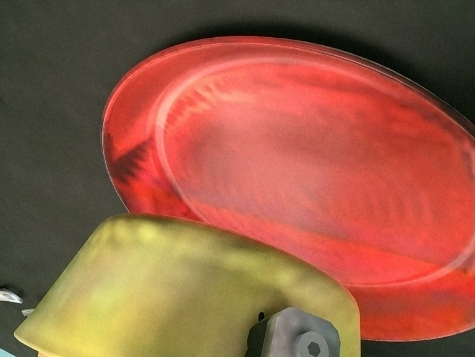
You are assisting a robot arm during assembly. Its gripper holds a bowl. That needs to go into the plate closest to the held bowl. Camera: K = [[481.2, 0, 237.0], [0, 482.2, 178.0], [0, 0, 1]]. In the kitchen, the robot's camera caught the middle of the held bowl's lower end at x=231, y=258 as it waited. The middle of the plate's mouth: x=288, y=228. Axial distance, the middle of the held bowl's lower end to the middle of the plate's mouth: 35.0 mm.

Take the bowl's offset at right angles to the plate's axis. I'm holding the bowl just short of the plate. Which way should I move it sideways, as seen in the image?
Right.
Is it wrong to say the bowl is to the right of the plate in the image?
Yes
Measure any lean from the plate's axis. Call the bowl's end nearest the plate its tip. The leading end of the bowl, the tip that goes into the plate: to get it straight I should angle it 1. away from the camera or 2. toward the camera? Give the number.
1
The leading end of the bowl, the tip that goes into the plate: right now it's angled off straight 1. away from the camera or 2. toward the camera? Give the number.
2
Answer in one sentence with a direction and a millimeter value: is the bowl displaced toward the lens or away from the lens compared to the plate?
It is displaced 18.2 mm toward the lens.
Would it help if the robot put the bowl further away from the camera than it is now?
Yes
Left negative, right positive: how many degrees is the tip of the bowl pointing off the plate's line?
-6°
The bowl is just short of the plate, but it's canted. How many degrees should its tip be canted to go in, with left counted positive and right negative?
-6°
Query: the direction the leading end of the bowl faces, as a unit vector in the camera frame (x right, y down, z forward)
[0.31, -0.88, 0.35]
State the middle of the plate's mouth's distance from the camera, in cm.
21.7 cm
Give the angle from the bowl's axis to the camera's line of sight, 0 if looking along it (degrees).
78
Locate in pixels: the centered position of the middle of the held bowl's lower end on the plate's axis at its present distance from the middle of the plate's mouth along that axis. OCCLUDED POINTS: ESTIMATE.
x=261, y=295
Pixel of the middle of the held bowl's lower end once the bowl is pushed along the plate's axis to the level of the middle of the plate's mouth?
x=263, y=190
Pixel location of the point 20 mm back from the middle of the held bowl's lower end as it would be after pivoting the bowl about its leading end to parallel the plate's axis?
x=209, y=304
